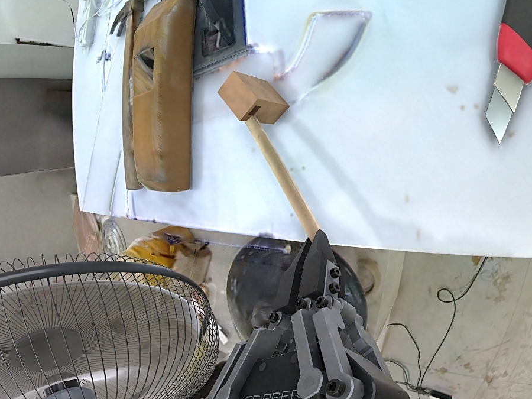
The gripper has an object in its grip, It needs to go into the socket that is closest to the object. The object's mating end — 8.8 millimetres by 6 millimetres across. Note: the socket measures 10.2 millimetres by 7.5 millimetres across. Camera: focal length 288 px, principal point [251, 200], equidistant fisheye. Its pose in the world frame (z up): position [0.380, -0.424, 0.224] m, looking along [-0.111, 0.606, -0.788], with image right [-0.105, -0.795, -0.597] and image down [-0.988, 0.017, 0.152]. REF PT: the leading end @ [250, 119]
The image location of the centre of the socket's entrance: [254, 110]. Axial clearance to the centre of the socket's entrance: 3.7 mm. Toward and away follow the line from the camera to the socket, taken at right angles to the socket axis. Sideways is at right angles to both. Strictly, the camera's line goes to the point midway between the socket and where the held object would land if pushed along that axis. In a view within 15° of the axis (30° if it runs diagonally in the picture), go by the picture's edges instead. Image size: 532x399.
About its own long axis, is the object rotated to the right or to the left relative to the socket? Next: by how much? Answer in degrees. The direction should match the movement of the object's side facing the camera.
Hard to tell from this view: somewhere between 19° left and 23° right. I'd look again from closer, or from another side.
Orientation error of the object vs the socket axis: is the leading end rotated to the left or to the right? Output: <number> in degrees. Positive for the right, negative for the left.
6
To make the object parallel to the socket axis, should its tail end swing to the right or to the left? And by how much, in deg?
6° right
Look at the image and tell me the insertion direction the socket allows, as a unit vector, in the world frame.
[0.82, 0.58, 0.00]
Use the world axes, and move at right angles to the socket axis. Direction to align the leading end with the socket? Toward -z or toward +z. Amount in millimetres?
1.6 mm -z
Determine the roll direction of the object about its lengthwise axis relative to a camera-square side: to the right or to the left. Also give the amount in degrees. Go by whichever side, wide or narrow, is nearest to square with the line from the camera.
Can't tell exactly from this view: somewhere between 58° left and 16° left. A closer look or another angle would help.
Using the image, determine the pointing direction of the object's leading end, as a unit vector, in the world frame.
[0.83, 0.54, -0.17]
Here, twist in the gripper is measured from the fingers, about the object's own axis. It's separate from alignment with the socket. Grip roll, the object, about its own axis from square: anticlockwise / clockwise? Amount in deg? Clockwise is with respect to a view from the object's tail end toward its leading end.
Hard to tell from this view: probably between 35° clockwise and 6° anticlockwise. A closer look or another angle would help.
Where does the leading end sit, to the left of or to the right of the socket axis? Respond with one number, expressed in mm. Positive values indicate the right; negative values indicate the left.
-7.0
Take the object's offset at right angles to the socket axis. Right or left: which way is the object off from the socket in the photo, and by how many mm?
Left, 7.0 mm
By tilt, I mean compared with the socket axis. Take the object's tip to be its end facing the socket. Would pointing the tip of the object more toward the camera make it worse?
No
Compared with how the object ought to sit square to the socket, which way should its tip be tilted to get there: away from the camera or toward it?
Toward it
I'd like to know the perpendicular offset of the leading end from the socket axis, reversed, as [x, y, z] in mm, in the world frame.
[4.0, -5.7, -1.6]
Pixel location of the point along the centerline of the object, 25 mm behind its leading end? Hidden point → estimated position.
[264, 143]
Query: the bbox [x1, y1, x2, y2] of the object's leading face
[244, 115, 256, 124]
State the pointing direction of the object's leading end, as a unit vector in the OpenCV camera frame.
[-0.41, -0.83, 0.37]
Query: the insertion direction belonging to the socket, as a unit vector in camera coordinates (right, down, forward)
[-0.55, -0.80, 0.26]
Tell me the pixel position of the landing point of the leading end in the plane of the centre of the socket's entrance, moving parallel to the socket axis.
[248, 116]
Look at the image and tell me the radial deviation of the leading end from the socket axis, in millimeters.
7.1
